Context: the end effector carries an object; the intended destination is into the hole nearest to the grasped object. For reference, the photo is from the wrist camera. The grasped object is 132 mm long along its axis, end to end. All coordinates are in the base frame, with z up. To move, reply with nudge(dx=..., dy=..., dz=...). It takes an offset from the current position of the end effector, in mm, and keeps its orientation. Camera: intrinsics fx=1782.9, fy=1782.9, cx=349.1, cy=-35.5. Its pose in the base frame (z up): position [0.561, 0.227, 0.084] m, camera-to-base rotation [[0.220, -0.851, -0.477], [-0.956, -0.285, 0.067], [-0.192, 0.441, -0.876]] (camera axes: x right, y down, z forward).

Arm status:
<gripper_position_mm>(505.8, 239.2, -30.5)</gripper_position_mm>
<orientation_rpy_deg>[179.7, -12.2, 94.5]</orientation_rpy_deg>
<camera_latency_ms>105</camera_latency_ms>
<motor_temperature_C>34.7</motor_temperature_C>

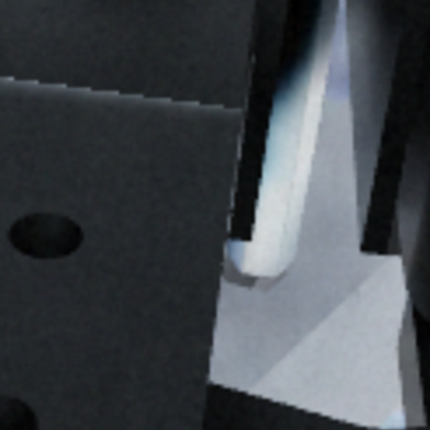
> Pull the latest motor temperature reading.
34.7 C
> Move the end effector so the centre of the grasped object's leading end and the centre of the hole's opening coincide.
nudge(dx=-5.5, dy=1.3, dz=-5.2)
